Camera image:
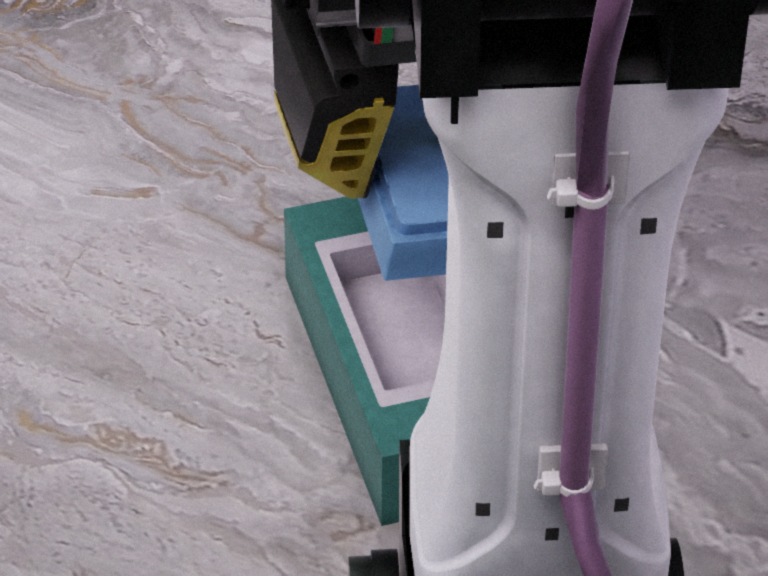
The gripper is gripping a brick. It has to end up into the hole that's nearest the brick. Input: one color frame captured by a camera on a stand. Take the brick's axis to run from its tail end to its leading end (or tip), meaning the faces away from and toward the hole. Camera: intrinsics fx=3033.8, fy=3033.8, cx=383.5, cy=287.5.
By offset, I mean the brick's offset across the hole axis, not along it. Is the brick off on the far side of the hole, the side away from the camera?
Yes
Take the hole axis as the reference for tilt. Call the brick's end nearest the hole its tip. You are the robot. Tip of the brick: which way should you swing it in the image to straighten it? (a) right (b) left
a
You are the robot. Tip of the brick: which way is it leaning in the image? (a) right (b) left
b
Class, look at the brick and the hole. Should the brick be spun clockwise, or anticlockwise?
anticlockwise
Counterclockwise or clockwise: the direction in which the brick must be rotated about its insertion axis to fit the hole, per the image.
counterclockwise
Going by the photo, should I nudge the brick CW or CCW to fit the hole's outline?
Nudge it 2° CCW.
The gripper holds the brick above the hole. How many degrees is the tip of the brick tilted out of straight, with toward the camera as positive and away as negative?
-5°
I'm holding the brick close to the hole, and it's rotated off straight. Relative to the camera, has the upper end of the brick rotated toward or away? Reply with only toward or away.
toward
